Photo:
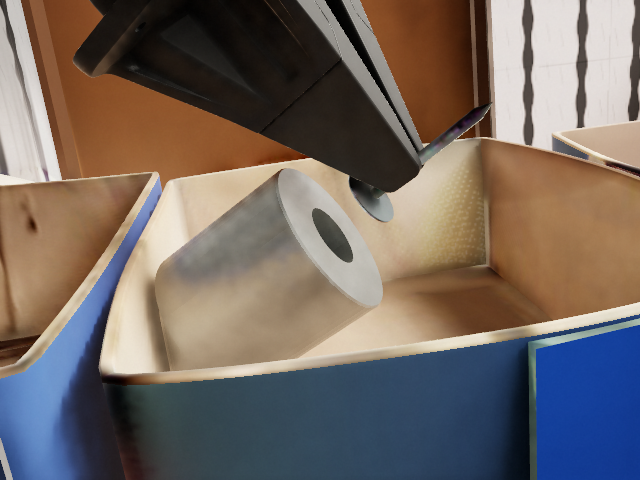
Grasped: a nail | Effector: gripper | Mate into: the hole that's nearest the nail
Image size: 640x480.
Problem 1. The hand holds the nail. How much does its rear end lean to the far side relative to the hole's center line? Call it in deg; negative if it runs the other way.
-12
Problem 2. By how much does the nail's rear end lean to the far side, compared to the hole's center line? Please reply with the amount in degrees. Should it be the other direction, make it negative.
-12
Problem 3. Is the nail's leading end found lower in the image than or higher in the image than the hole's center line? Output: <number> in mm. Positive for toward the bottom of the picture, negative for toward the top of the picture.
-2.3
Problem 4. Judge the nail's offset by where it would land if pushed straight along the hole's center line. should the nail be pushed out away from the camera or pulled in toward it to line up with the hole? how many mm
pulled in toward the camera, 2.8 mm
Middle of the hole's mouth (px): (332, 235)
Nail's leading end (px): (367, 199)
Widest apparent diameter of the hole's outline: 65 px
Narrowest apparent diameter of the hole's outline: 21 px
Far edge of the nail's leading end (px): (378, 191)
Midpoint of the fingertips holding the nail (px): (407, 179)
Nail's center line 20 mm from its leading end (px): (425, 153)
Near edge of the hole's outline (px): (324, 241)
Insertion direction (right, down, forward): [-0.77, 0.55, 0.33]
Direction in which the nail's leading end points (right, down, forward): [-0.67, 0.53, 0.52]
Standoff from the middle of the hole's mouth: 12.5 mm
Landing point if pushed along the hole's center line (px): (330, 226)
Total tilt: 12°
